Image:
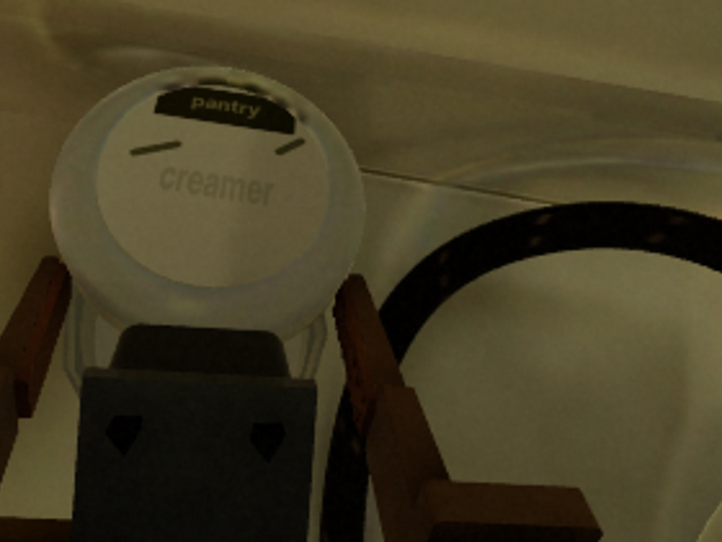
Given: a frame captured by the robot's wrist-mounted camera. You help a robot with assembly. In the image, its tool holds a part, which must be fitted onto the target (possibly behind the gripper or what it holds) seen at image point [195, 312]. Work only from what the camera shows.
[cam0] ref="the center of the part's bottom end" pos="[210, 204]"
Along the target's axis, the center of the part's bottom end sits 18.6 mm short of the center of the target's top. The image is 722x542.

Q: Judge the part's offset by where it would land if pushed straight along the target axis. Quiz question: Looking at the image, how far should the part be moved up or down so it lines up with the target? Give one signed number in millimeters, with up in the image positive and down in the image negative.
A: -28.0 mm
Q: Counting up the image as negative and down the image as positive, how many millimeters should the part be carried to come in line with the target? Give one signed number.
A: +28.0 mm
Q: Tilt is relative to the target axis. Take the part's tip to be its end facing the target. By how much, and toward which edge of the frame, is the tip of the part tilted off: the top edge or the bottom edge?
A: 11° toward the bottom edge
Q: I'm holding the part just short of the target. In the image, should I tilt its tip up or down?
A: Up
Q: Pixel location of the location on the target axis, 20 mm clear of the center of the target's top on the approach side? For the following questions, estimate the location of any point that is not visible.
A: [195, 301]
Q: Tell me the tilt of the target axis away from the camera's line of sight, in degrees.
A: 8°
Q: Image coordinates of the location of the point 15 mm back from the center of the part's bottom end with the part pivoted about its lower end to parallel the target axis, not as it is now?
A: [211, 187]
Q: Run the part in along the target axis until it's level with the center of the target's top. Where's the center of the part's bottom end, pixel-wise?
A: [208, 222]
